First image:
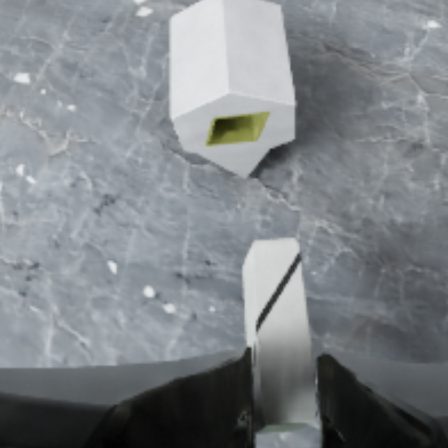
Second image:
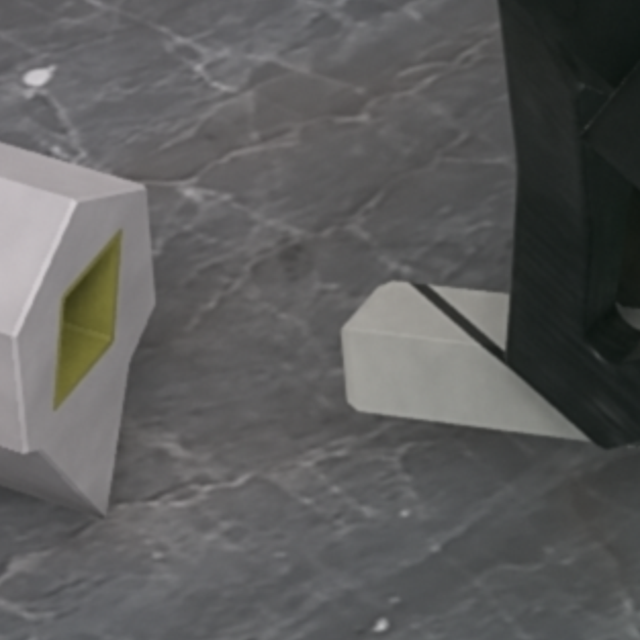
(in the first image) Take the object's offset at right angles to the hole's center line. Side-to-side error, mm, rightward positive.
5.0 mm

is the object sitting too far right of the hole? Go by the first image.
yes

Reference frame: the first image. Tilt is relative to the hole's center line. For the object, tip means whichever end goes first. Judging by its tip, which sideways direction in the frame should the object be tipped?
Left

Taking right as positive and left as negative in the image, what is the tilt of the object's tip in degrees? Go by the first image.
2°

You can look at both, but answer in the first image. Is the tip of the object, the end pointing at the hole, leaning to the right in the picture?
Yes

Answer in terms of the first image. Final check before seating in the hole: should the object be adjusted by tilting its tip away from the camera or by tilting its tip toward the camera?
It should be adjusted by tilting its tip 13° toward the camera.

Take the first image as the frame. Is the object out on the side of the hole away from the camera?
No
